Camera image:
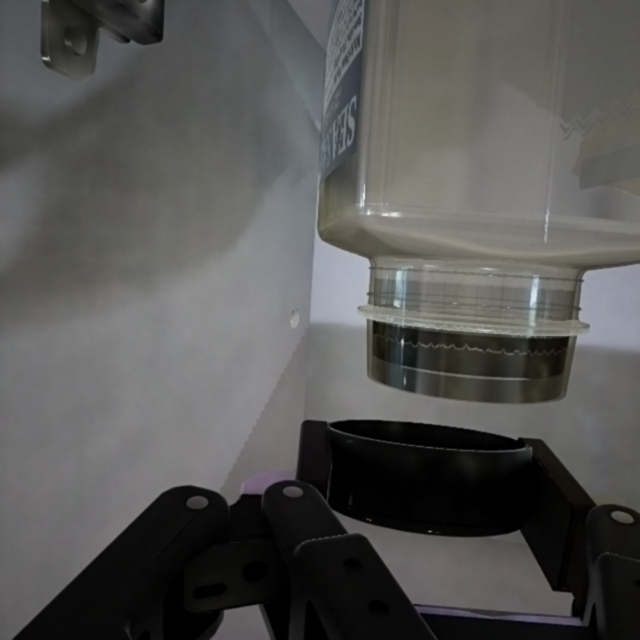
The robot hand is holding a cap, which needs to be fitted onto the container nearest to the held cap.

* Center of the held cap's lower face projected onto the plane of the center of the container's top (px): (429, 374)
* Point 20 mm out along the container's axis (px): (456, 458)
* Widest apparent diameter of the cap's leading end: 209 px
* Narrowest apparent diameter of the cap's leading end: 25 px
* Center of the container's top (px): (462, 382)
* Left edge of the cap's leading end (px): (325, 422)
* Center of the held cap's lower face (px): (424, 433)
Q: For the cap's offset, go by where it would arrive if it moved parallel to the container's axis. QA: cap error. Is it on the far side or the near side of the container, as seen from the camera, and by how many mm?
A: Far side, 6 mm
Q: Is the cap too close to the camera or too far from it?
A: Too far
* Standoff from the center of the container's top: 16 mm
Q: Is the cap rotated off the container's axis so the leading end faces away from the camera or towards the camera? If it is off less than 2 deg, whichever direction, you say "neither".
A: Away
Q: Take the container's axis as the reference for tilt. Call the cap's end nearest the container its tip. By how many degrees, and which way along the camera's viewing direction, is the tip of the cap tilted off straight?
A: 8° away from the camera
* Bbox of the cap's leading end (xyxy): [324, 419, 532, 452]
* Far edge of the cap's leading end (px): (428, 423)
